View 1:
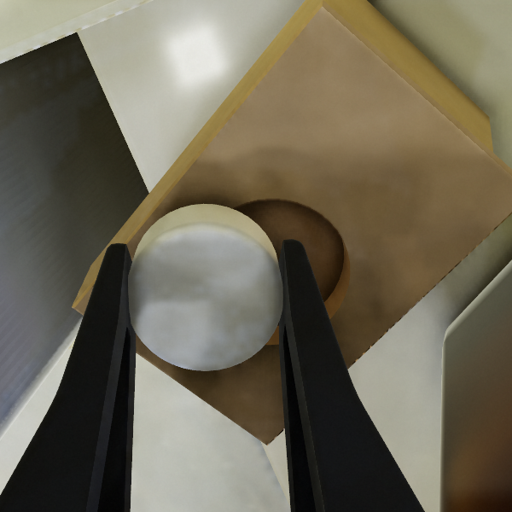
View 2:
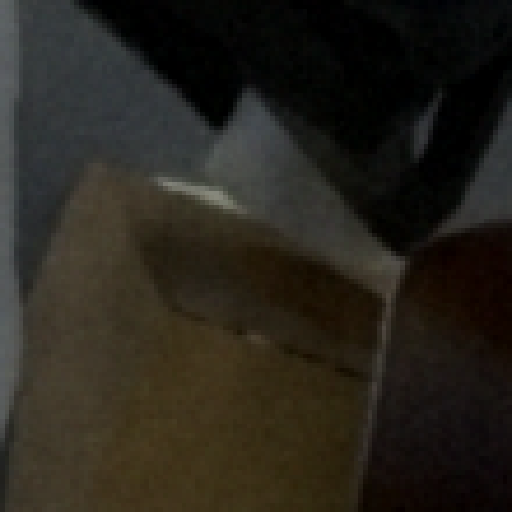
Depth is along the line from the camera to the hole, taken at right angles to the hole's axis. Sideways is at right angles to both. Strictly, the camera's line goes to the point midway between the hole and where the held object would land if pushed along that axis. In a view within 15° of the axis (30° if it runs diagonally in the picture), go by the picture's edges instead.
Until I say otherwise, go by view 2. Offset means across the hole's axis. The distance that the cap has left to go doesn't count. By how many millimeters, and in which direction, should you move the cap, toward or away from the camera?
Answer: 8.6 mm toward the camera

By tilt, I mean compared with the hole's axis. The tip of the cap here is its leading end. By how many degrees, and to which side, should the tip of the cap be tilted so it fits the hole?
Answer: 3° to the right

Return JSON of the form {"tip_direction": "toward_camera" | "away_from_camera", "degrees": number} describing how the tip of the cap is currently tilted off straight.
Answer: {"tip_direction": "toward_camera", "degrees": 4}

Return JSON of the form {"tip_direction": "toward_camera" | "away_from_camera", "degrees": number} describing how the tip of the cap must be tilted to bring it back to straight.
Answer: {"tip_direction": "away_from_camera", "degrees": 4}

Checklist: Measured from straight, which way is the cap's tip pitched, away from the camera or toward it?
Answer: The tip is pitched 4° toward the camera.

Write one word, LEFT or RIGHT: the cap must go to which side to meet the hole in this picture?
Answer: RIGHT

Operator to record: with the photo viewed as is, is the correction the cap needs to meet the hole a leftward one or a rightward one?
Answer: Rightward

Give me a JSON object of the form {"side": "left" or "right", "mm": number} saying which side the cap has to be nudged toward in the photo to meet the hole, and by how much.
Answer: {"side": "right", "mm": 11.0}
